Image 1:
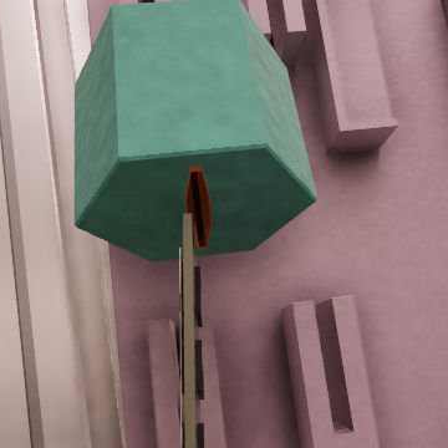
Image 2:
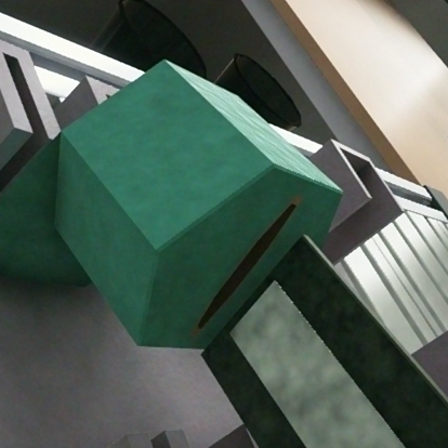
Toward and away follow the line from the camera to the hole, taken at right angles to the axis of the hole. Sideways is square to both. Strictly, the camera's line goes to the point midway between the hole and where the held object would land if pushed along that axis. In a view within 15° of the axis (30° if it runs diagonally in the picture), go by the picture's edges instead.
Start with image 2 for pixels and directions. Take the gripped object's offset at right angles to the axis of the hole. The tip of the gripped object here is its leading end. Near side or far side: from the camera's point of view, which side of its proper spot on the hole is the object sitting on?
Near side
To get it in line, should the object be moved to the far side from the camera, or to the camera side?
To the far side from the camera, 1.6 mm.
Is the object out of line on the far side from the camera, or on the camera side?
On the camera side, 1.6 mm.
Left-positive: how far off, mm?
2.4 mm
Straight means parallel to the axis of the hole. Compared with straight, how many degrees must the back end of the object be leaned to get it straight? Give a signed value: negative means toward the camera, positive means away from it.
+4°
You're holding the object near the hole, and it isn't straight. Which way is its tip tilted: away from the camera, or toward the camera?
away
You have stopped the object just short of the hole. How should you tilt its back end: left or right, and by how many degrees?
Right, 4°
